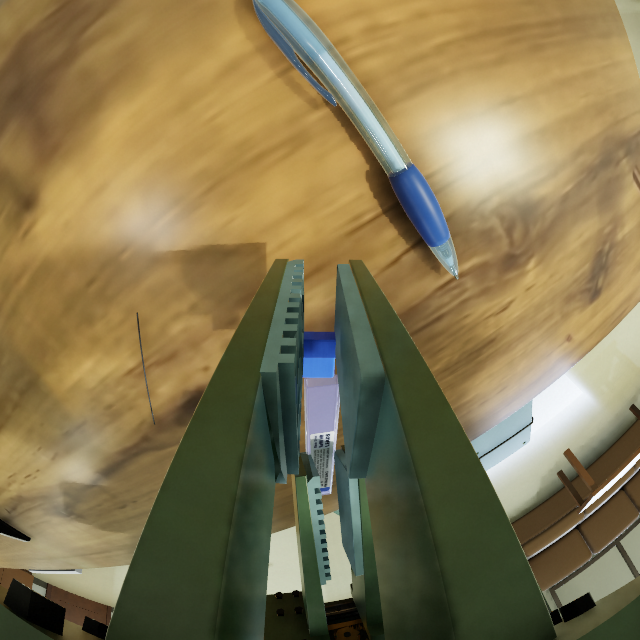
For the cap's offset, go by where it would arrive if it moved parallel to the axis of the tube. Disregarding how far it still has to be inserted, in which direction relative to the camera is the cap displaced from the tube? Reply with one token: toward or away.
toward
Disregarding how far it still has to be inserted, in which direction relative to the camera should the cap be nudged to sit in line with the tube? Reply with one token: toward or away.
away
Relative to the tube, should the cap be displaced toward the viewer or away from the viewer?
Away from the viewer
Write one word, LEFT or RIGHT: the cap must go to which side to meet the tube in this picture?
RIGHT
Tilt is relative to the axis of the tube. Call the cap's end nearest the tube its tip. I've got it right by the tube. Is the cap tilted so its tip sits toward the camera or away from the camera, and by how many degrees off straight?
Tip toward the camera, 4°
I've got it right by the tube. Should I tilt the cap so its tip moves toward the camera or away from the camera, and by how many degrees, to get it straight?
Tip away from the camera, 4°
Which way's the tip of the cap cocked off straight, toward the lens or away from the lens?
Toward
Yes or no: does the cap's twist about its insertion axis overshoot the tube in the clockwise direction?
Yes
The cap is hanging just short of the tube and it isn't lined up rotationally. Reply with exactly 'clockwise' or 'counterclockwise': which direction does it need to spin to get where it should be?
counterclockwise
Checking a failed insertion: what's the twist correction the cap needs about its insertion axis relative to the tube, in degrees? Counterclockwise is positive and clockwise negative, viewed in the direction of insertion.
10°
